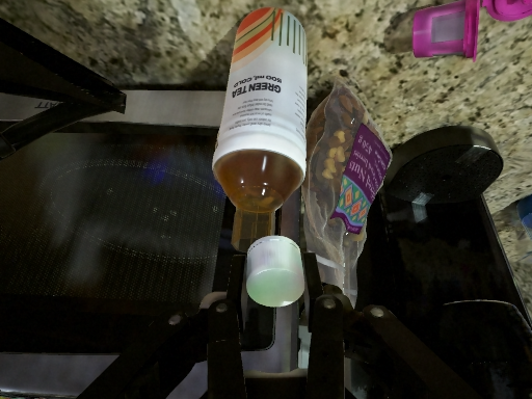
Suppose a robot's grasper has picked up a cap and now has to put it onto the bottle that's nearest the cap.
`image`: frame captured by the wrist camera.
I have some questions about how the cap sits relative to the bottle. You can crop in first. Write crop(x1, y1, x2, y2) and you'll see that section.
crop(200, 180, 350, 330)
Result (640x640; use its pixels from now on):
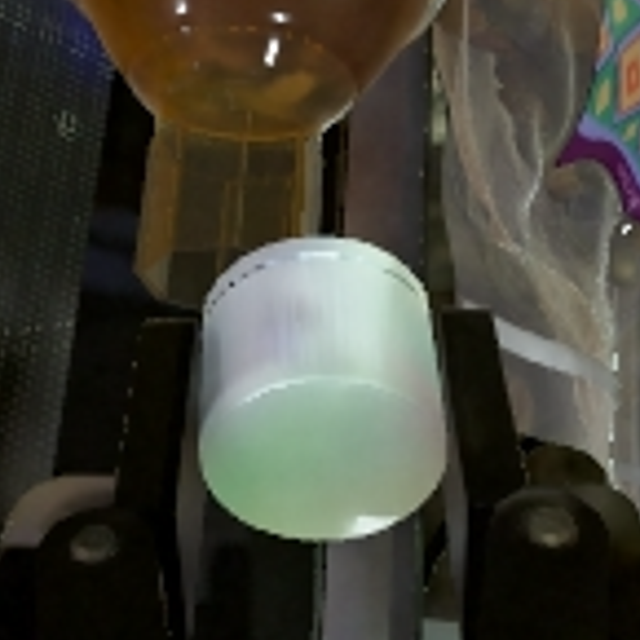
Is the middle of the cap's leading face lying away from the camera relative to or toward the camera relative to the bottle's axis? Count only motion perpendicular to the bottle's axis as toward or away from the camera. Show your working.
Leading end at [315, 320], bottle at [225, 281]
Gap along the axis ≈ 9.0 mm
Pushed straight on, it lands at [318, 258]
Its miss has a component of 29.7 px toward the camera
Scale that way ≈ 2.98 px/mm
Offset = 29.7 / 2.98 = 10.0 mm
So: toward
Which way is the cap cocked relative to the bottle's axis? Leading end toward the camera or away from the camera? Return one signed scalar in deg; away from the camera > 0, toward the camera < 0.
22
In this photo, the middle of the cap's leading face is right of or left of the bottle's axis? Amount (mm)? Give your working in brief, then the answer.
Leading end at [315, 320], bottle at [225, 281]
Gap along the axis ≈ 9.0 mm
Pushed straight on, it lands at [318, 258]
Its miss has a component of 91.4 px right
Scale that way ≈ 7.21 px/mm
Offset = 91.4 / 7.21 = 12.7 mm
So: right, 12.7 mm
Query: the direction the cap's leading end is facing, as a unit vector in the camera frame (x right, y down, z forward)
[0.01, -0.60, 0.80]
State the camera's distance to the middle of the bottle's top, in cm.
21.1 cm
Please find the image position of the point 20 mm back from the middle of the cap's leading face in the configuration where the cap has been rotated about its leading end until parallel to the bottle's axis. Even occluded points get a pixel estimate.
[307, 469]
